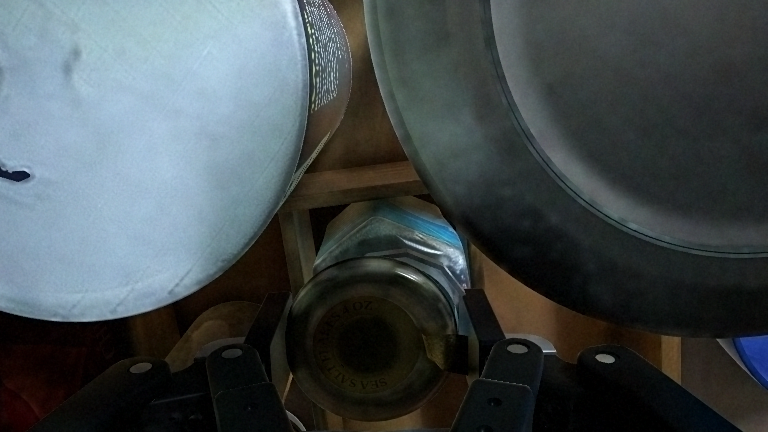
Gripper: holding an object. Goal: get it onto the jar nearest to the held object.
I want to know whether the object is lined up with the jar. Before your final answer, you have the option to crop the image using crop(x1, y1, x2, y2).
crop(200, 92, 540, 432)
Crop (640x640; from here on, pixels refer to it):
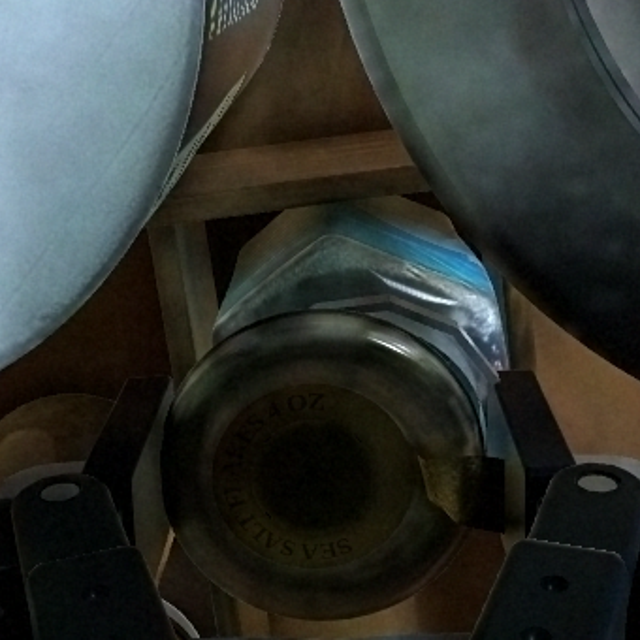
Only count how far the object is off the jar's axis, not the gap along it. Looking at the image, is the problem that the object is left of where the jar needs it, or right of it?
It's left of it.
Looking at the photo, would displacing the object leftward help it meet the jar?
No
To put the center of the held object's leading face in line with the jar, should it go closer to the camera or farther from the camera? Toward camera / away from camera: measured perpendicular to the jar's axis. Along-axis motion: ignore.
closer
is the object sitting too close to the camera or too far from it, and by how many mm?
too far from the camera, 2.8 mm
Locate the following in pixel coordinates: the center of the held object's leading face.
(322, 460)
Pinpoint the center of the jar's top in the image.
(370, 435)
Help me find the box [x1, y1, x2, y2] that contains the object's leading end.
[161, 307, 483, 602]
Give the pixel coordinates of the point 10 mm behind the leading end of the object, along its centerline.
(321, 491)
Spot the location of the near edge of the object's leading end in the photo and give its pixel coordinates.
(321, 306)
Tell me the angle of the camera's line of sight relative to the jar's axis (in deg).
24°
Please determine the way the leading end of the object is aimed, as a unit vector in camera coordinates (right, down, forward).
[-0.01, -0.25, 0.97]
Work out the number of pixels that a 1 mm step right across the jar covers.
6.4
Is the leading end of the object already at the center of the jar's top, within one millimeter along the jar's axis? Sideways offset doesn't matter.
no
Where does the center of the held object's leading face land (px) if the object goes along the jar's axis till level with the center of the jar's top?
(323, 452)
